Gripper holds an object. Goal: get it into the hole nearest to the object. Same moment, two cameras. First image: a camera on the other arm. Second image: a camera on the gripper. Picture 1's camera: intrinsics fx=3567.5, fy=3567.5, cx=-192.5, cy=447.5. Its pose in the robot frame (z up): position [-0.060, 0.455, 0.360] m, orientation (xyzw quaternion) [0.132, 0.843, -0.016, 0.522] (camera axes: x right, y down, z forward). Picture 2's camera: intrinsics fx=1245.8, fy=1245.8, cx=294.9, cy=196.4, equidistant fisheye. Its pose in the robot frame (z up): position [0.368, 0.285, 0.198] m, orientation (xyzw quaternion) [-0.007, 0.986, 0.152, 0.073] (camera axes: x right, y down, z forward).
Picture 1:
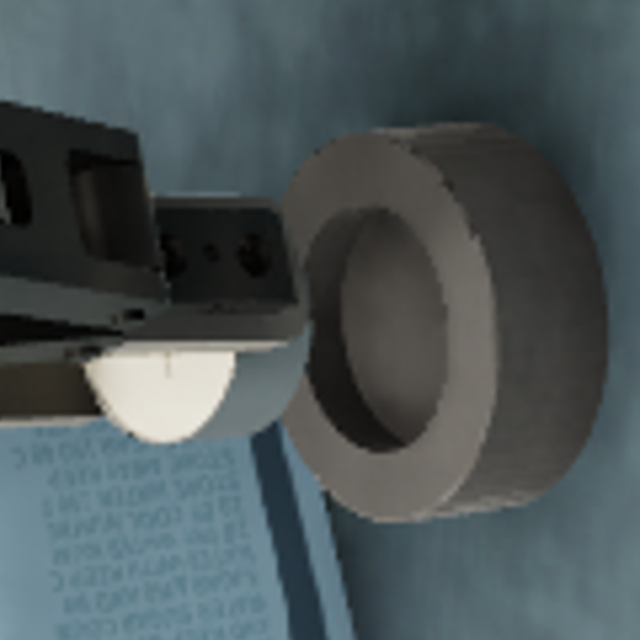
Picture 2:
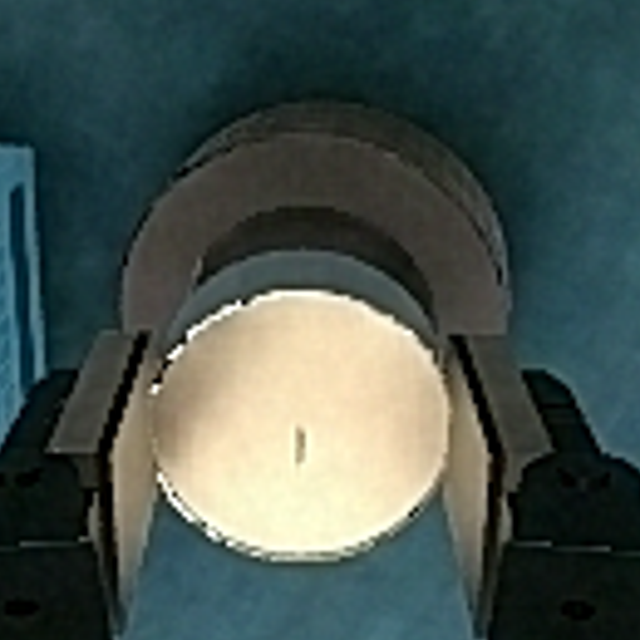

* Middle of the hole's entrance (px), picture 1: [370, 328]
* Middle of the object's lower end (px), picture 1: [228, 314]
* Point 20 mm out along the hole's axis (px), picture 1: [266, 341]
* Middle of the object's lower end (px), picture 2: [300, 381]
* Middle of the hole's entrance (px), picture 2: [309, 327]
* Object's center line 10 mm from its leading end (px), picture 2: [300, 415]
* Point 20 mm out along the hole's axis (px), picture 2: [290, 383]
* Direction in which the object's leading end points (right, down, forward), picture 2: [0.00, -0.30, 0.95]
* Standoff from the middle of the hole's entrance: 27.7 mm
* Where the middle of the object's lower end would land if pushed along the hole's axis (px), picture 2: [326, 303]
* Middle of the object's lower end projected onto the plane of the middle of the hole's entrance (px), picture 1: [374, 298]
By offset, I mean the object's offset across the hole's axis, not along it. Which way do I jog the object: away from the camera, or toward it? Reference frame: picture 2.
away
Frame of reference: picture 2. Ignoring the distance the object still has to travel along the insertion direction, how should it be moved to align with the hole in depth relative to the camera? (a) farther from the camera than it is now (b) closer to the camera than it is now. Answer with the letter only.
a
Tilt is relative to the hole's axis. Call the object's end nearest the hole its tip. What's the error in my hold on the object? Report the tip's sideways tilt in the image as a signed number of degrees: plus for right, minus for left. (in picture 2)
-8°
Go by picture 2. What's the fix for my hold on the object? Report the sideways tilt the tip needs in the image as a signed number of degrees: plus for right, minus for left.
8°
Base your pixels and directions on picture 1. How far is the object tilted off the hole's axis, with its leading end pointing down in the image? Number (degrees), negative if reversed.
2
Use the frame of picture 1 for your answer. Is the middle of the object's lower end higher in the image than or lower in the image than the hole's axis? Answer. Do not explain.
Higher
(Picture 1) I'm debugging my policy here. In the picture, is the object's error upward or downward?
Upward
